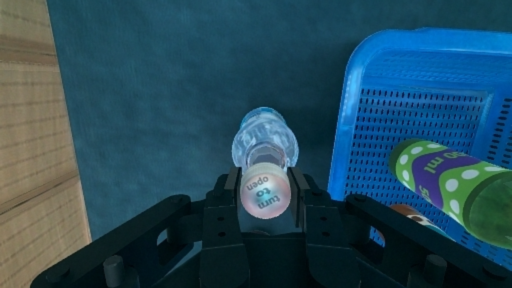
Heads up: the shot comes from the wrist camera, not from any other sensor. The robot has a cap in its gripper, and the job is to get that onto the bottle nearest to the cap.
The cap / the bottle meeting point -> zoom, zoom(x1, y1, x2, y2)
zoom(220, 130, 320, 230)
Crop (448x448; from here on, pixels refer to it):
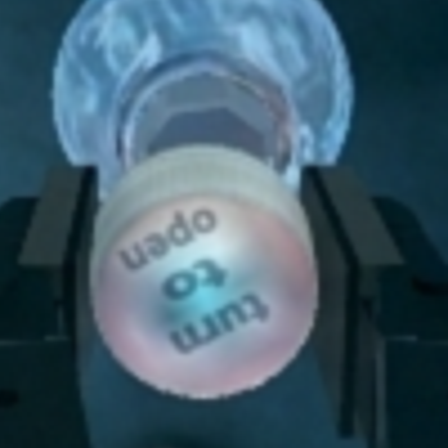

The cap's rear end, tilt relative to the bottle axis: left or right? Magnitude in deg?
1 deg right

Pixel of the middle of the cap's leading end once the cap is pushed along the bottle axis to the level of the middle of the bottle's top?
(197, 183)

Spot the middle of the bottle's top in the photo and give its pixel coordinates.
(207, 171)

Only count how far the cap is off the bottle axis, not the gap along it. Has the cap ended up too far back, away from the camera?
Yes

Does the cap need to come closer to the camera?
Yes.

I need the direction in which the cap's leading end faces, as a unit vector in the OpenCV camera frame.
[0.00, -0.23, 0.97]

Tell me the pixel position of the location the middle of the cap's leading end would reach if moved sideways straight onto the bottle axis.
(212, 232)

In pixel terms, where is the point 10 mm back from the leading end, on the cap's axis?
(203, 276)

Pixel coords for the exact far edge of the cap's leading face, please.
(206, 346)

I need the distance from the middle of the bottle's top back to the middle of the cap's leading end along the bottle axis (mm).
25

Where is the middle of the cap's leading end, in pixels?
(200, 246)

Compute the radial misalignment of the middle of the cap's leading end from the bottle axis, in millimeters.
3
